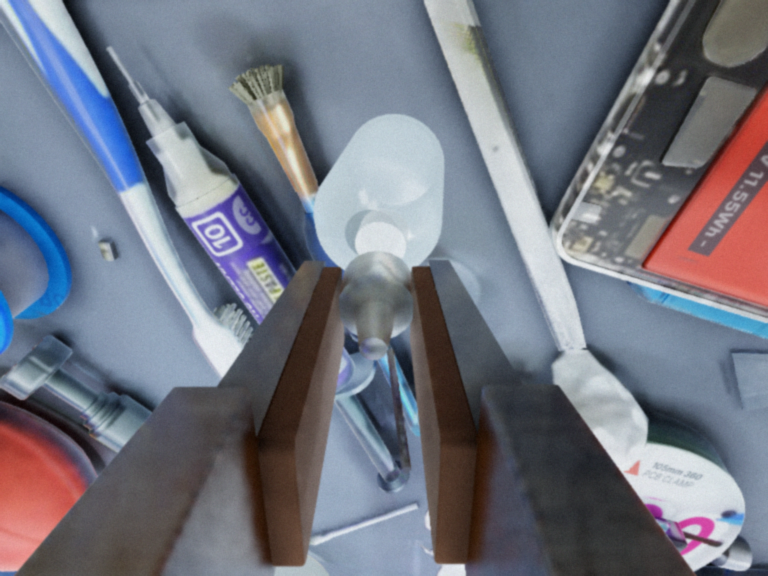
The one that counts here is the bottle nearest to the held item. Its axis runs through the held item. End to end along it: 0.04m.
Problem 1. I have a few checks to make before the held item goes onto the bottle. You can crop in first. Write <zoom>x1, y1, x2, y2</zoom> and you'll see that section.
<zoom>180, 170, 490, 480</zoom>
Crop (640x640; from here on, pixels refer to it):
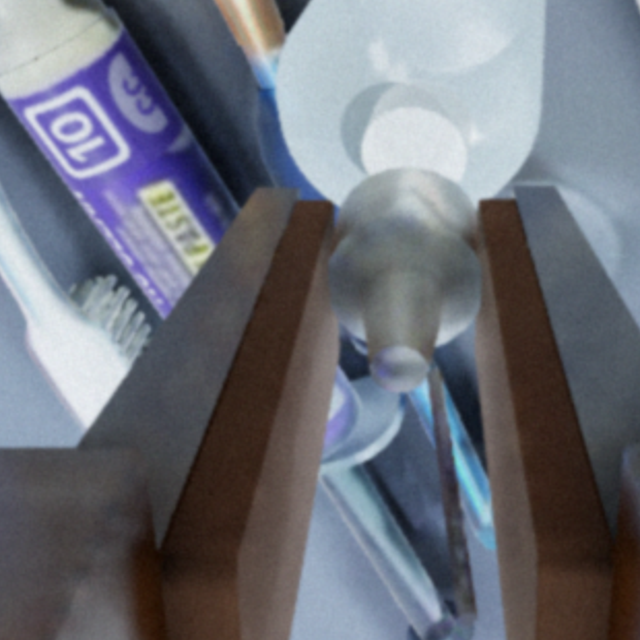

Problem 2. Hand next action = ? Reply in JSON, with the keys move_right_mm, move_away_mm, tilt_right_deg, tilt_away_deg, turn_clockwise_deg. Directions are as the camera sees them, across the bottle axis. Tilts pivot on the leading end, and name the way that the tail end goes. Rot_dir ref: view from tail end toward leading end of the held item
{"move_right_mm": -1.1, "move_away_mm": -4.9, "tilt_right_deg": -4, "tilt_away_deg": 4, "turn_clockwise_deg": 0}

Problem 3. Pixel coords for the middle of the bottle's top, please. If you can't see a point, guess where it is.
[413, 155]

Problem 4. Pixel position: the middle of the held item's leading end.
[408, 232]

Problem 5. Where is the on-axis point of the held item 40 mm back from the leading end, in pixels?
[382, 605]

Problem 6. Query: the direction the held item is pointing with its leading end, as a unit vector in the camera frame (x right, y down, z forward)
[0.02, -0.50, 0.87]

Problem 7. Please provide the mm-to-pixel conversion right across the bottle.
11.0

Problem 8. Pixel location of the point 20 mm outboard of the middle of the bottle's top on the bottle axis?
[382, 282]

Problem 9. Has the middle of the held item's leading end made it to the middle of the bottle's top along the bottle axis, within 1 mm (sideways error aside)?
no

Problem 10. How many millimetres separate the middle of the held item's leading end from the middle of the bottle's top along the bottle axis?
5.2 mm

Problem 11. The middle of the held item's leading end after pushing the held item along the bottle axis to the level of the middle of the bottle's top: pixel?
[414, 203]
